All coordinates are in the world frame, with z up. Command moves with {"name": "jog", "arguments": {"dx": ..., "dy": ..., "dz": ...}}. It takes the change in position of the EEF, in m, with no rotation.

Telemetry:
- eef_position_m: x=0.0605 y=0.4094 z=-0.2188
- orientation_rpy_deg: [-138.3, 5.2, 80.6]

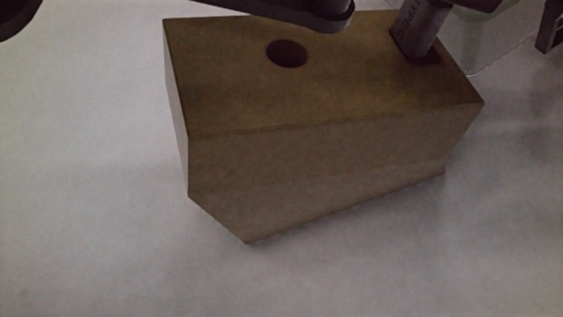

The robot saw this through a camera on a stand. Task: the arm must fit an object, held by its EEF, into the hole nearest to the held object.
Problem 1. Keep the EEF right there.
{"name": "jog", "arguments": {"dx": 0.0000, "dy": 0.0000, "dz": 0.0000}}
